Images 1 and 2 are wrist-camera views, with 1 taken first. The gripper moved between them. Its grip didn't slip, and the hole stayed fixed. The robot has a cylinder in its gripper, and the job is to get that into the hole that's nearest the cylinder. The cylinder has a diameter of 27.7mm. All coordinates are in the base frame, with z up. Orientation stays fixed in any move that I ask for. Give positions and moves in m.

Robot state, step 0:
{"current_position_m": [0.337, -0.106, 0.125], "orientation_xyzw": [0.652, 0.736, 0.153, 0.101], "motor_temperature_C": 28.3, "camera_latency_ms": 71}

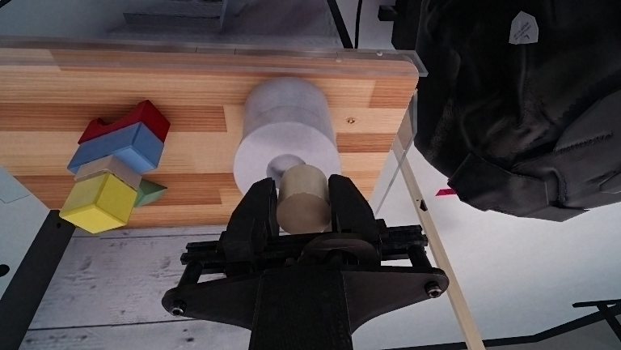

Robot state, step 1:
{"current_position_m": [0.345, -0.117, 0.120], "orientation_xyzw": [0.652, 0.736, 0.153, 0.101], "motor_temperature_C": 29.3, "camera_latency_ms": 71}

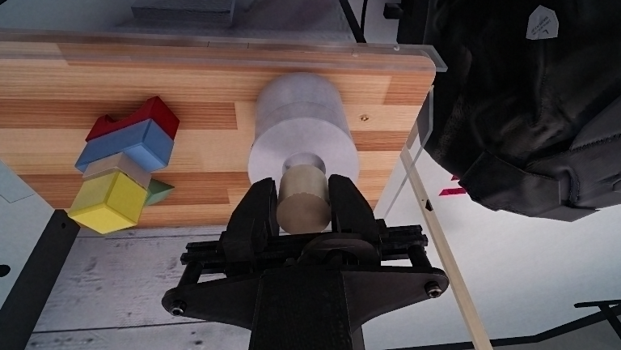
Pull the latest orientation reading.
[0.652, 0.736, 0.153, 0.101]

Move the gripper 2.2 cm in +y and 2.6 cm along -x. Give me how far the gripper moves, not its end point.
[-0.026, 0.022, 0.000]
